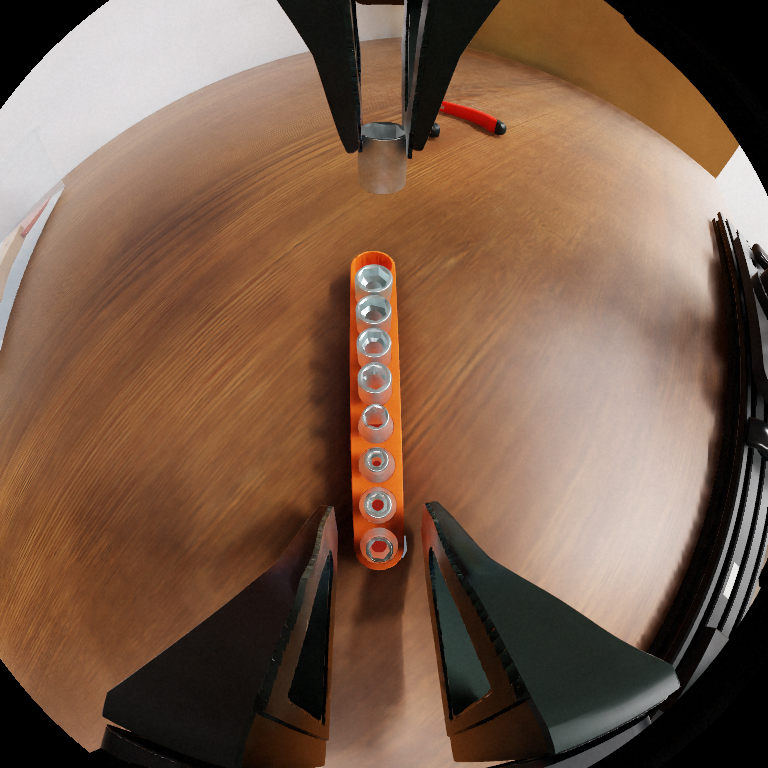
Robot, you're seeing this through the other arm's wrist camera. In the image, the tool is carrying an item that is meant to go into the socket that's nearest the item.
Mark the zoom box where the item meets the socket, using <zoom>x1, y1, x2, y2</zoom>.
<zoom>230, 110, 490, 370</zoom>
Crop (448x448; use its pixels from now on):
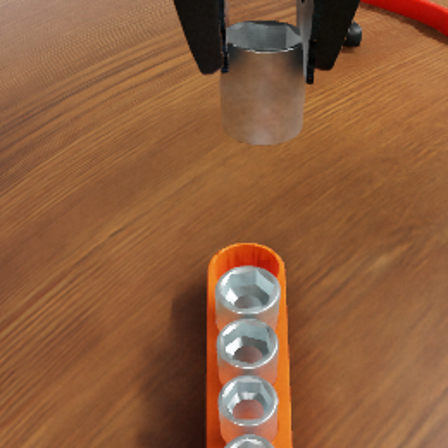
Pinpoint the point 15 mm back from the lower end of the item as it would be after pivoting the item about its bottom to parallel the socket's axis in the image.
[263, 60]
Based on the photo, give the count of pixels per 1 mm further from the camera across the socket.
2.9
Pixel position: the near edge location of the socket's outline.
[245, 291]
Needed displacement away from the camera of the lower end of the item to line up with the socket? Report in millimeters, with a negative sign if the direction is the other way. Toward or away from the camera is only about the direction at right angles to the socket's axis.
-2.5
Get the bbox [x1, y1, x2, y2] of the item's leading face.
[220, 105, 301, 147]
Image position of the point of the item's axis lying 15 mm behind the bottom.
[263, 60]
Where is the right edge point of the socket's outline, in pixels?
[279, 267]
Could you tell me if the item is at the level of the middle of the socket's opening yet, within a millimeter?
no
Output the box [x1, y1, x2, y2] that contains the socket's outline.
[213, 245, 278, 291]
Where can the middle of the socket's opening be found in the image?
[246, 267]
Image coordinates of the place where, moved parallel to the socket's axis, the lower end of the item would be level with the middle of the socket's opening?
[258, 259]
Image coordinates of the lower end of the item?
[261, 125]
